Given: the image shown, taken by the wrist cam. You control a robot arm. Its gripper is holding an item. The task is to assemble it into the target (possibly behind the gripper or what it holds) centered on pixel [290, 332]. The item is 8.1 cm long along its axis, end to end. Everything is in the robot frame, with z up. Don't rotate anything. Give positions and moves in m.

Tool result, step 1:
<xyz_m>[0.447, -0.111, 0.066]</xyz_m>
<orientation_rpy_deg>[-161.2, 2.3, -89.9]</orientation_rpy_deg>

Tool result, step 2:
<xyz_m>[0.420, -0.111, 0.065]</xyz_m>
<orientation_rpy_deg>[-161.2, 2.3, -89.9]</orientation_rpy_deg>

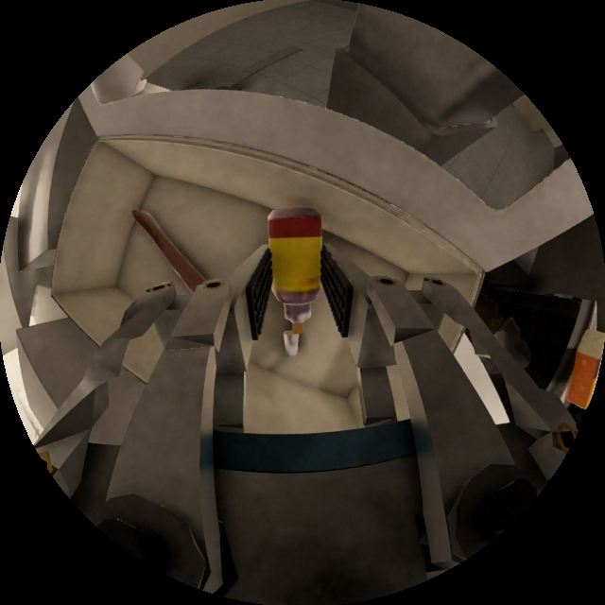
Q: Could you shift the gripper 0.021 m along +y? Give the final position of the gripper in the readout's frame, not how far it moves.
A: [0.420, -0.090, 0.065]
